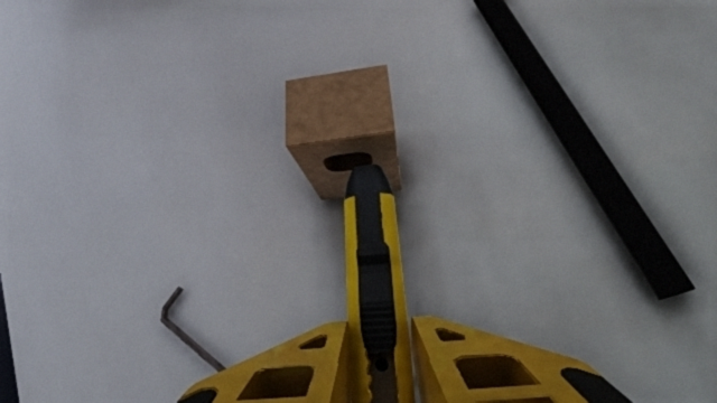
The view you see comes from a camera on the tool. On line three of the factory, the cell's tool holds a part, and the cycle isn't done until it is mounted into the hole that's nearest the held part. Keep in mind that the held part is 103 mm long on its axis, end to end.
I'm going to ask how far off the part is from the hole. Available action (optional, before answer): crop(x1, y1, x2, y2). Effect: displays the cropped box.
crop(230, 73, 560, 403)
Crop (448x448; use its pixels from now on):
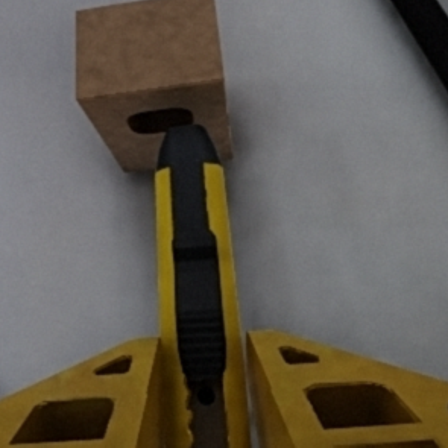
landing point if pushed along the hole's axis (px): (184, 106)
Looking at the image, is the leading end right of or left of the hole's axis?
right
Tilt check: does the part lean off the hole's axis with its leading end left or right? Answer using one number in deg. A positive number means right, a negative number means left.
1
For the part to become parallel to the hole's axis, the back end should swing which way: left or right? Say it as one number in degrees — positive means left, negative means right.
-1
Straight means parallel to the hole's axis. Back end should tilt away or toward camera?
away
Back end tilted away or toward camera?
toward
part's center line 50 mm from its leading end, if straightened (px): (208, 375)
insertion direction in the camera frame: [-0.07, -0.93, 0.37]
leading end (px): (186, 133)
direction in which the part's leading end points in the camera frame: [-0.05, -0.90, 0.43]
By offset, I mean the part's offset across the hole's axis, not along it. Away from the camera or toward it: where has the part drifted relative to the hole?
Toward it
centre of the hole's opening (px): (160, 121)
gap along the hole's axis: 7 mm
